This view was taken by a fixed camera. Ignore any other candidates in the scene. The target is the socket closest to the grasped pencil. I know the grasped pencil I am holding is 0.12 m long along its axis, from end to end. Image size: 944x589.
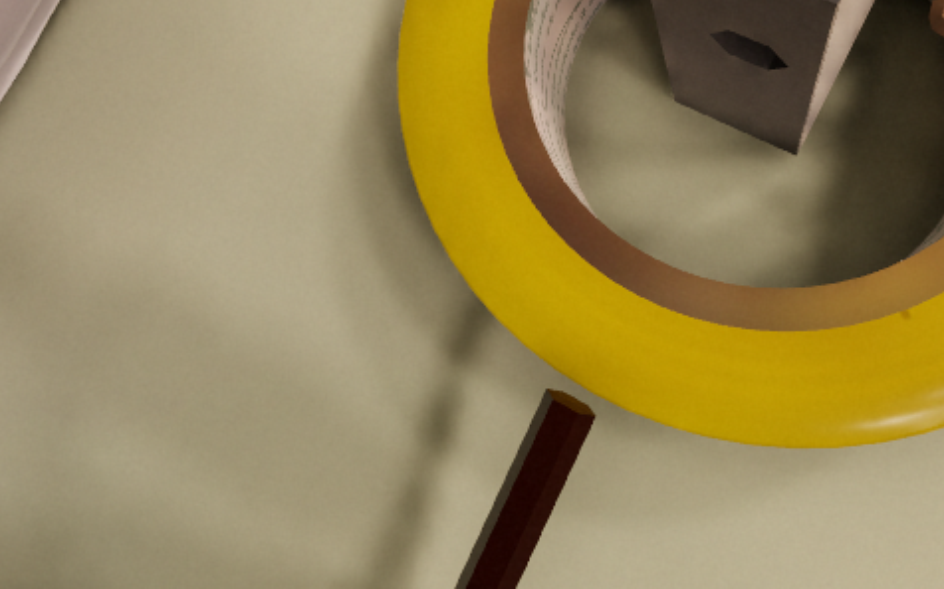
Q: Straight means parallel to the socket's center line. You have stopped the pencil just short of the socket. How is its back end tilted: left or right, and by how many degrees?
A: Right, 2°

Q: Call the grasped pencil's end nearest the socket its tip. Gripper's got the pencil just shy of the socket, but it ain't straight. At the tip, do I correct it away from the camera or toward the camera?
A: Away
